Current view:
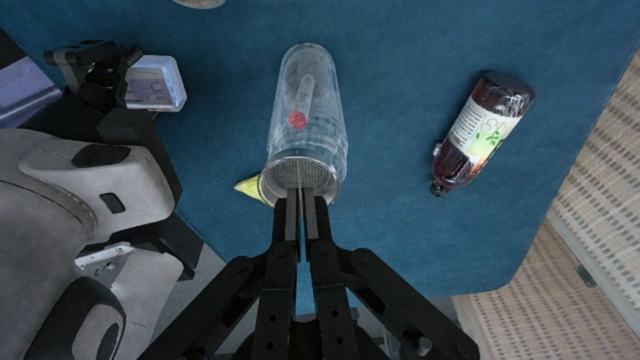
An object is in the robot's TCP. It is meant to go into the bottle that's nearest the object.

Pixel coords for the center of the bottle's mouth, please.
(307, 172)

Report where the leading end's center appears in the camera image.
(299, 174)

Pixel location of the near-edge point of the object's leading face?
(299, 146)

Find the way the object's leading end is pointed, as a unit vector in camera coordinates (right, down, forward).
[-0.02, -0.69, 0.72]

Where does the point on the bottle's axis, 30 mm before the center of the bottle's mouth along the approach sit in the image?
(307, 203)

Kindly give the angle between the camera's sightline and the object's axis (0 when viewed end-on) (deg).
42°

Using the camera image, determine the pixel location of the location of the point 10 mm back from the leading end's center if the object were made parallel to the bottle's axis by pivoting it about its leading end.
(299, 185)

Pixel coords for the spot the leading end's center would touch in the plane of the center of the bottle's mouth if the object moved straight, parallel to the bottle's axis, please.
(300, 152)

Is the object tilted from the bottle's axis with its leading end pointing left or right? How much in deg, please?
right, 1°

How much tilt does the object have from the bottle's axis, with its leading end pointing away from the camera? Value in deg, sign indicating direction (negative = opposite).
1

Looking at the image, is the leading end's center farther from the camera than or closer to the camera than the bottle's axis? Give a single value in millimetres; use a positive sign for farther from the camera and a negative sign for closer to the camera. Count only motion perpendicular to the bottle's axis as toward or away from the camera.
-20

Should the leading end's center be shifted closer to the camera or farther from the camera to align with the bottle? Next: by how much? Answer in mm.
farther, 20 mm
